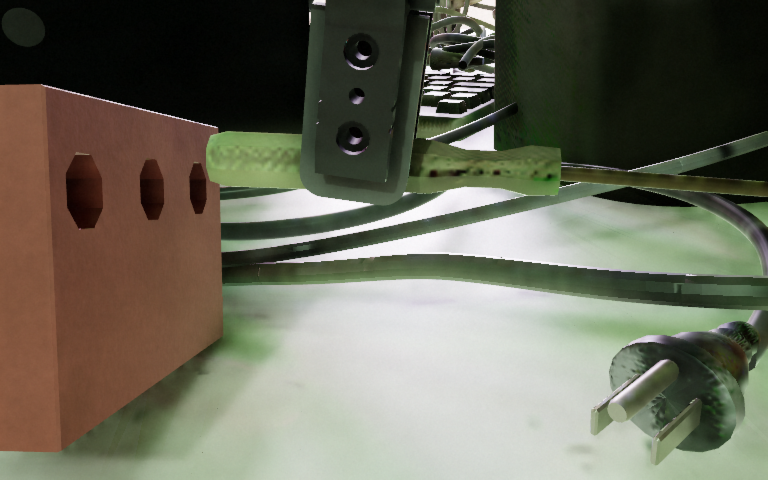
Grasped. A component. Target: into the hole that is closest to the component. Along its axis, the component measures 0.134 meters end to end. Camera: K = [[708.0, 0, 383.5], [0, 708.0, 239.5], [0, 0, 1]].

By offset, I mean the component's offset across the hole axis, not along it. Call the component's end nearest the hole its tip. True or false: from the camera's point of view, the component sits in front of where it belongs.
False
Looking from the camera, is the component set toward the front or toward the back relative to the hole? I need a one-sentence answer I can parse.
It is set toward the back.
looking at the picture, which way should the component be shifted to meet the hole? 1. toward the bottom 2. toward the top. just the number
1
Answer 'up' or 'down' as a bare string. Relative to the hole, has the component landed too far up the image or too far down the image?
up
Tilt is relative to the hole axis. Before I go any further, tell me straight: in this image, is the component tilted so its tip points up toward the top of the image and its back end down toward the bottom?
Yes
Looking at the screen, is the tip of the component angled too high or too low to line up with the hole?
Too high
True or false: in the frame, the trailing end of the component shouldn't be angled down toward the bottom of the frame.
True
